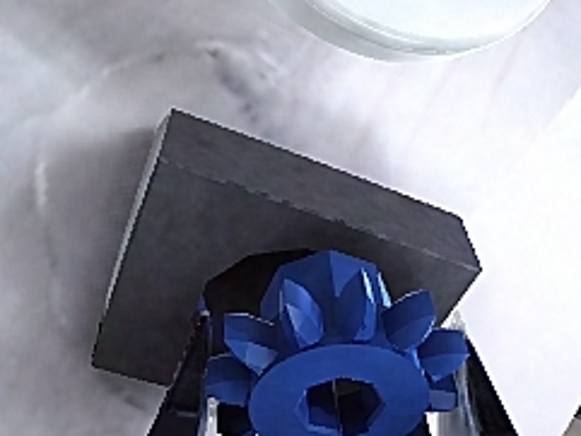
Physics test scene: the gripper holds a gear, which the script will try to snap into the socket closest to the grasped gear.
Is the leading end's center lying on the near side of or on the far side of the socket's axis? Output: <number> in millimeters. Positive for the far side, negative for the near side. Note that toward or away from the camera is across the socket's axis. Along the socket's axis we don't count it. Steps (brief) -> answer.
Leading end at [325, 300], socket at [289, 327]
Gap along the axis ≈ 6.3 mm
Pushed straight in, it lands at [323, 281]
Its miss has a component of 42.5 px to the near side
Scale that way ≈ 3.26 px/mm
Offset = 42.5 / 3.26 = 13.0 mm
Final answer: -13.0

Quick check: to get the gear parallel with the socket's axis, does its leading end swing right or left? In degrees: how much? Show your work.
Leading end at [325, 300]
30 mm back along its center line: [340, 408]
If it were straight, that would be at [339, 407]
The difference has a component of 0.6 px right
At about 5.43 px/mm, that's 0.6 / 5.43 = 0.1 mm
Its back end leans asin(0.1 / 30) = 0° that way
Final answer: 0°

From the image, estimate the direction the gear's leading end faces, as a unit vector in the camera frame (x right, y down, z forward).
[-0.17, -0.63, 0.76]

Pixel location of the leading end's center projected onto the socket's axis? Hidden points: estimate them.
[291, 346]
